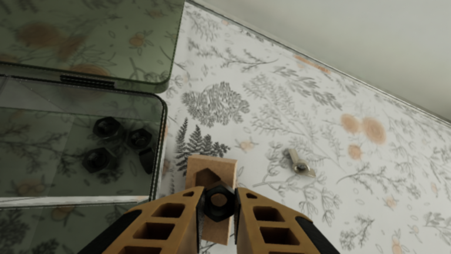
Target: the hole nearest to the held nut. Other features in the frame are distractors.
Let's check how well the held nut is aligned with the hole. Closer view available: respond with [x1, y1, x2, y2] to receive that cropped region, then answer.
[180, 140, 280, 240]
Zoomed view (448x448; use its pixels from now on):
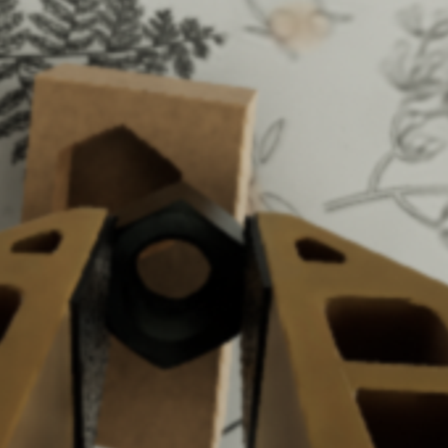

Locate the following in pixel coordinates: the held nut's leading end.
[174, 255]

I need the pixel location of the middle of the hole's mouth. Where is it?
[115, 197]

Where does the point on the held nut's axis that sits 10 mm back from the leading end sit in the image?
[172, 285]

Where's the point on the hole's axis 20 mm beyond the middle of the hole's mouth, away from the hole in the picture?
[63, 253]

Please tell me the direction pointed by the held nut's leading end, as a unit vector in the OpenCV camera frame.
[-0.01, 0.09, 1.00]

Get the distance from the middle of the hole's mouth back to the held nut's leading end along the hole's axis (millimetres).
10

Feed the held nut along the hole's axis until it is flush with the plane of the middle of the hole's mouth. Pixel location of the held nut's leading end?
[189, 227]

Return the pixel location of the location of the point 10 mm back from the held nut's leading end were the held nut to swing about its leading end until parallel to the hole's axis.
[155, 291]

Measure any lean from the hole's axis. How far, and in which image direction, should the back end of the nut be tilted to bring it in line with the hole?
12° to the left

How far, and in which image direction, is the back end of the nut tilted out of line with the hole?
12° to the right

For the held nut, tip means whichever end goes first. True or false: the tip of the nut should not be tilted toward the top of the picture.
False

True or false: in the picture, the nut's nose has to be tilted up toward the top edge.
True

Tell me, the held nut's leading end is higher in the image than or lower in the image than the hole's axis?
lower

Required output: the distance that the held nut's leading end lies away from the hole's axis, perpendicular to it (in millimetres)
12
